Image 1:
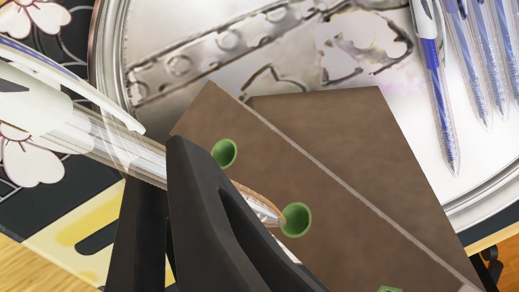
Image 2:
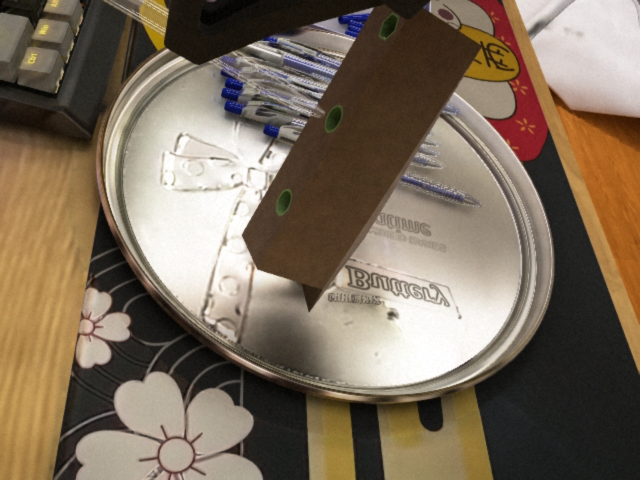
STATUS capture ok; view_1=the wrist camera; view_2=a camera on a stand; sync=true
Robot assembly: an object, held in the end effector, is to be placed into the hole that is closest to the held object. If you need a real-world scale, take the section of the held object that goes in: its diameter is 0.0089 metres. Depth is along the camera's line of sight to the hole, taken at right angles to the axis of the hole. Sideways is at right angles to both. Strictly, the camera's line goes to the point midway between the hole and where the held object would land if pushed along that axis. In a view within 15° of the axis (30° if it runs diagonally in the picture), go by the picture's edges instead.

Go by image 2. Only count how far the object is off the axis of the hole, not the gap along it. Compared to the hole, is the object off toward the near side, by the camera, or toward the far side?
Toward the near side, 2.4 mm.
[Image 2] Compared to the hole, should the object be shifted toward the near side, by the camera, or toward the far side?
Toward the far side, 2.4 mm.
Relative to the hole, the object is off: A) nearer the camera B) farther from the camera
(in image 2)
A
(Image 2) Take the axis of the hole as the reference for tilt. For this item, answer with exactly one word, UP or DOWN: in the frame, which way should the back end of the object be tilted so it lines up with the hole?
DOWN
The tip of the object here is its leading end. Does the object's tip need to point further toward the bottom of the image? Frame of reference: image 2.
No
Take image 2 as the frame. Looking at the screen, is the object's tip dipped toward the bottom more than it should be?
Yes
